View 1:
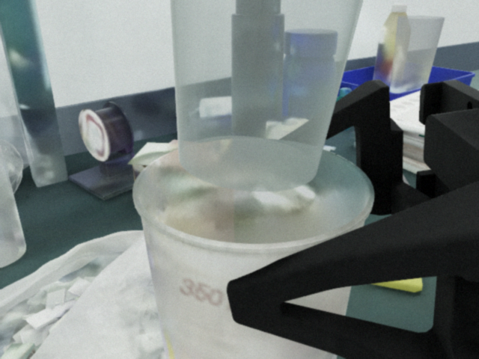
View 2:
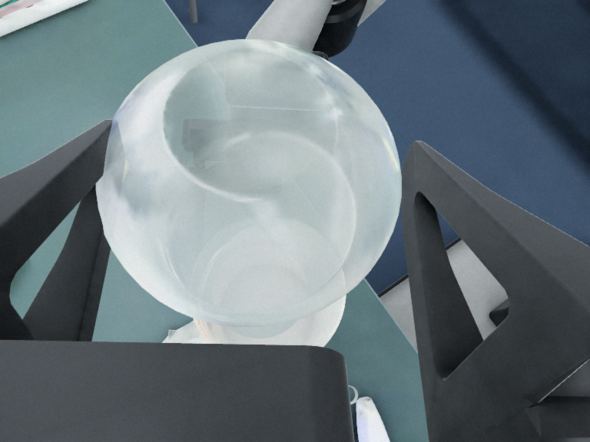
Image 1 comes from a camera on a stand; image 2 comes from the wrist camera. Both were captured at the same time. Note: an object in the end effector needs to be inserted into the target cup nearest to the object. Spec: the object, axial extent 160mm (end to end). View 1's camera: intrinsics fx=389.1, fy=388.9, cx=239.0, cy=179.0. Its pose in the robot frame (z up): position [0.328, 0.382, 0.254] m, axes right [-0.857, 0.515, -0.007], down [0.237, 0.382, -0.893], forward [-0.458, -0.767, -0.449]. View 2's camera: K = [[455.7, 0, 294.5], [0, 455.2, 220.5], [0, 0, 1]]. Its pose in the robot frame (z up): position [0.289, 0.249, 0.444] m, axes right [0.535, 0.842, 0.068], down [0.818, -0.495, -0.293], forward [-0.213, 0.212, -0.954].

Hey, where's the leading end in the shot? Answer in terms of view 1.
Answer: [248, 159]
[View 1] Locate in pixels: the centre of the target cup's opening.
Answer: [252, 178]
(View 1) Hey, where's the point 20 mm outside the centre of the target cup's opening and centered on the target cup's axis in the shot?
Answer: [253, 127]
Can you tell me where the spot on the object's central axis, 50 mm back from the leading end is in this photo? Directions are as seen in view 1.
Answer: [263, 17]
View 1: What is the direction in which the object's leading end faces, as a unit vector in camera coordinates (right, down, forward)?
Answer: [-0.09, 0.90, 0.44]
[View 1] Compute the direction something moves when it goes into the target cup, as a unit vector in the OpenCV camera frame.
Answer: [0.01, 0.89, 0.45]
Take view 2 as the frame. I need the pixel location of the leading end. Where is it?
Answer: [260, 289]
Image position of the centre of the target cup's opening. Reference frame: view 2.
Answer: [268, 288]
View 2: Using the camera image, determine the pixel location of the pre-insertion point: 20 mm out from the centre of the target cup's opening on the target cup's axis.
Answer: [268, 282]
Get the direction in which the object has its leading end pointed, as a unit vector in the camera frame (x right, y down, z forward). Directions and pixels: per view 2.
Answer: [-0.05, 0.38, 0.92]
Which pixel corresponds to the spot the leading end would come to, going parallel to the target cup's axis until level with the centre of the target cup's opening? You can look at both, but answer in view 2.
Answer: [260, 291]
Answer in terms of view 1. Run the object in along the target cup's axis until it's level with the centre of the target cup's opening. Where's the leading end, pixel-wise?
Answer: [248, 173]
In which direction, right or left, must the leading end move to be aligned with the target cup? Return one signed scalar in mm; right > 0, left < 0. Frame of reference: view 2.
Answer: 4.3
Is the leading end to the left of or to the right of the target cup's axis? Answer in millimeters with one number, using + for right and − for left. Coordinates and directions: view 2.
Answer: -4.3
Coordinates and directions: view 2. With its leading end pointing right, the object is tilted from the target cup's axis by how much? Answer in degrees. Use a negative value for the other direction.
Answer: 1
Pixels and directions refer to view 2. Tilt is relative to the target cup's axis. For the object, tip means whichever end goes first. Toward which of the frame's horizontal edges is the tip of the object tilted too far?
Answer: Toward the bottom edge
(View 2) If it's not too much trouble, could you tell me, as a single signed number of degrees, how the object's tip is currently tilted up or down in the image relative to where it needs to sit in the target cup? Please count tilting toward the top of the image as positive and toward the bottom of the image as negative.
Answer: -5°
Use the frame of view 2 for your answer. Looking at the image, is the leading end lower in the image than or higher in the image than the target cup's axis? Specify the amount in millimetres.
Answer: lower, 1.7 mm
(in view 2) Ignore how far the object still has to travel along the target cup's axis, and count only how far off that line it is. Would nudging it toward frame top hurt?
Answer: No
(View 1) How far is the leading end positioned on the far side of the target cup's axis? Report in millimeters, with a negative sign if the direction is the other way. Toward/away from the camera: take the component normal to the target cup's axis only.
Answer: 4.3
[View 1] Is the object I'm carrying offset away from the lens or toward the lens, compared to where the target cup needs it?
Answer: It's offset away from the lens.
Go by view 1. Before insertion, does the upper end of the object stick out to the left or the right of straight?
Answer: right
